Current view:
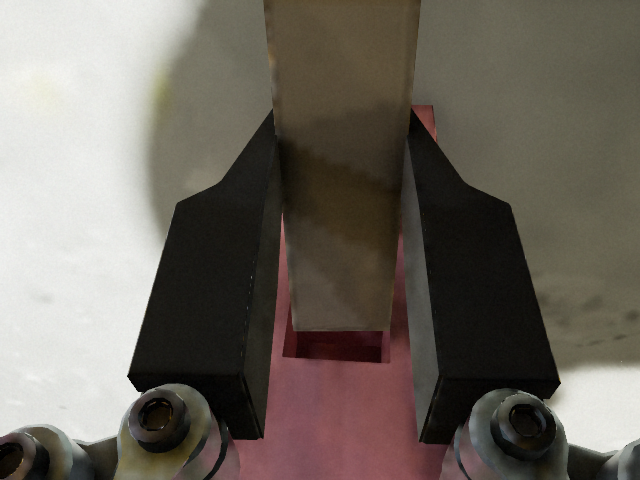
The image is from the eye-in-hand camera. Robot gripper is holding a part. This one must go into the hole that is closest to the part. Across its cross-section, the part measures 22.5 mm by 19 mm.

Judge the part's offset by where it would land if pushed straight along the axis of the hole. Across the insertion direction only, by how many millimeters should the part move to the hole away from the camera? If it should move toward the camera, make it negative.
-2.2 mm

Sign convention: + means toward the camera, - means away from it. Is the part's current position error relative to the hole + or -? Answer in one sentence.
The error is -.

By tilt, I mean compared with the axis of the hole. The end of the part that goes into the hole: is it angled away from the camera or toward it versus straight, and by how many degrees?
Toward the camera, 6.6°

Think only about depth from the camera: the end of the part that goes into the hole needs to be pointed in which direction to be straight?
Away from the camera

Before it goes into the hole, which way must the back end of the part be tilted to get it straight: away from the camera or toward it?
The back end must be tilted 6.6° toward the camera.

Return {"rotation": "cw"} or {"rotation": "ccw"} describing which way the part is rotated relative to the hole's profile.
{"rotation": "ccw"}
